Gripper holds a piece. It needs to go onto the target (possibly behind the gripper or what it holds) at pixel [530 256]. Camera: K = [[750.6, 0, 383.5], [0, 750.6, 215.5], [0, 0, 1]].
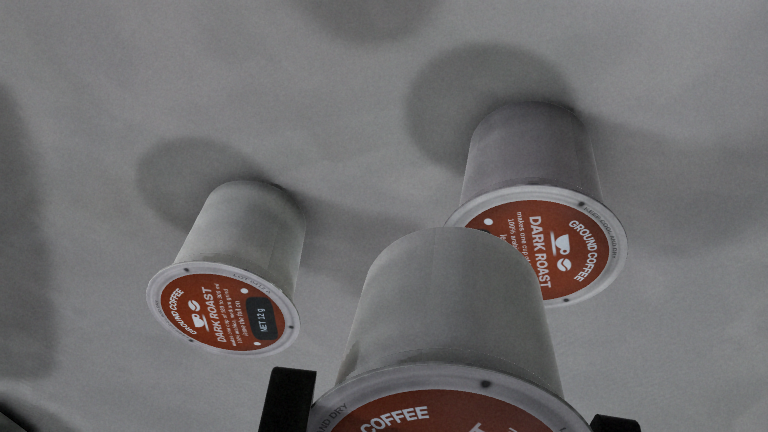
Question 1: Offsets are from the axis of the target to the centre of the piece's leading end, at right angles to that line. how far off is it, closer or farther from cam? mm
closer, 29.5 mm
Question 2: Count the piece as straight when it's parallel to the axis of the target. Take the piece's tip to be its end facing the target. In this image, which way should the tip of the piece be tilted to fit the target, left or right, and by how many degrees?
Right, 2.4 degrees
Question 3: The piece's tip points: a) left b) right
a
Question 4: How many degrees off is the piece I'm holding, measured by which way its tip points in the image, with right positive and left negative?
-2.4°
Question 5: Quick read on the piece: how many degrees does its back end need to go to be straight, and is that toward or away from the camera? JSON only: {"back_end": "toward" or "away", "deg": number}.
{"back_end": "away", "deg": 10.5}
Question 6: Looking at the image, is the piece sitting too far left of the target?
Yes
